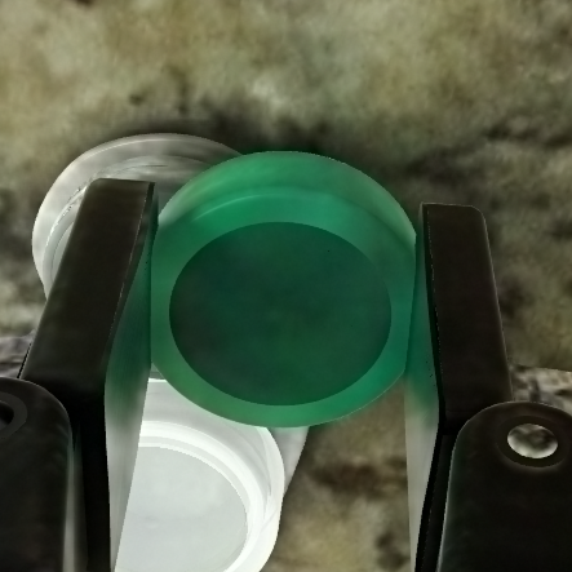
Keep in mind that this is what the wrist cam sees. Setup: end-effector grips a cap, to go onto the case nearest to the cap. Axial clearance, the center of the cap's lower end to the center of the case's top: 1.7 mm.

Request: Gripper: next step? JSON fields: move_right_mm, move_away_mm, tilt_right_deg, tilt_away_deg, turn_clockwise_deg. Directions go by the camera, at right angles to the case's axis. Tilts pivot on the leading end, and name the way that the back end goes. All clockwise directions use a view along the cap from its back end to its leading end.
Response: {"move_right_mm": -13.1, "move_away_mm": 7.0, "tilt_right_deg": -3, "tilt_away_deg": 1, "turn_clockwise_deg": 0}
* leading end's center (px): (285, 270)
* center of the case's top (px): (160, 286)
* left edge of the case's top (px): (41, 258)
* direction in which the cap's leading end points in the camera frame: [-0.07, -0.44, 0.89]
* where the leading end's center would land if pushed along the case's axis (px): (286, 262)
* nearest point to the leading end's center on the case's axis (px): (157, 294)
